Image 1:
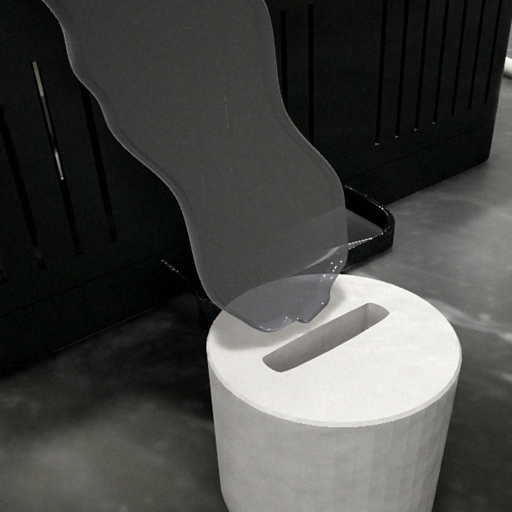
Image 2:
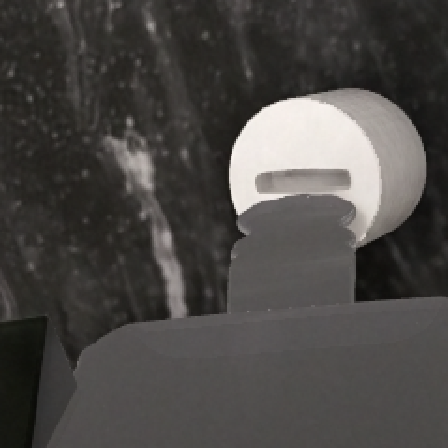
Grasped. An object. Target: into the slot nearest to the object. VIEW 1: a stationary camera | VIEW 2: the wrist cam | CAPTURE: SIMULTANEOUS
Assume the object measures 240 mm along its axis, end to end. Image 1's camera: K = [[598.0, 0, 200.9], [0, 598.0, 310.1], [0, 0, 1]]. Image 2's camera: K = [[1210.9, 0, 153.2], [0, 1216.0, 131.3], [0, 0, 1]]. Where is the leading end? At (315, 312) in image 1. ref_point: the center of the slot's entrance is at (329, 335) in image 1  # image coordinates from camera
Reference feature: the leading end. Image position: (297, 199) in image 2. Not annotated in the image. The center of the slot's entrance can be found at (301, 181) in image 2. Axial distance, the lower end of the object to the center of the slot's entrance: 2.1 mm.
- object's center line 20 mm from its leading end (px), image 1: (273, 228)
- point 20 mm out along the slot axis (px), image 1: (333, 228)
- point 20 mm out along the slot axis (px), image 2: (267, 192)
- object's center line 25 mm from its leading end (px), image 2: (295, 218)
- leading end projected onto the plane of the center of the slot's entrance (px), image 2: (300, 198)
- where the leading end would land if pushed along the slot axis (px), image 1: (314, 322)

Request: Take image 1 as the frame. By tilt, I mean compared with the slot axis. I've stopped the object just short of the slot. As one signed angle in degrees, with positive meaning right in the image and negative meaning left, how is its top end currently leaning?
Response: -19°

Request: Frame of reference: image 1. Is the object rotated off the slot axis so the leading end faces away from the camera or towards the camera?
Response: away

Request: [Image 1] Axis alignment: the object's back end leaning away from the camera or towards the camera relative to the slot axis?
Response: towards

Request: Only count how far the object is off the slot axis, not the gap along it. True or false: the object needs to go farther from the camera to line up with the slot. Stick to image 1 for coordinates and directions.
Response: False

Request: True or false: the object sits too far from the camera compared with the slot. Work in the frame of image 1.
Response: True
